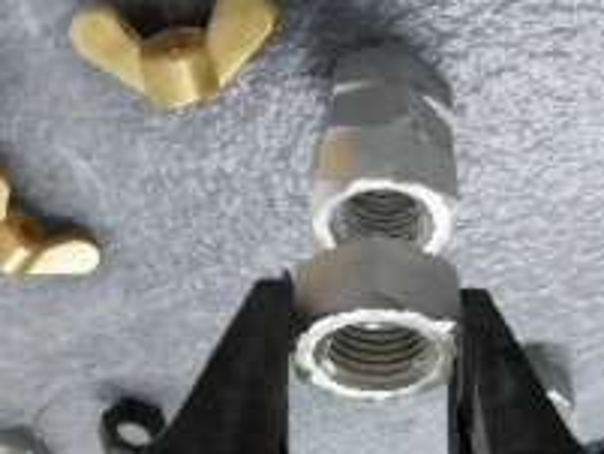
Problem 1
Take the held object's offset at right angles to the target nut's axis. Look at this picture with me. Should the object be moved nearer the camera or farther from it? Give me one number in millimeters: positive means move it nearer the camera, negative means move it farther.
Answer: +2 mm
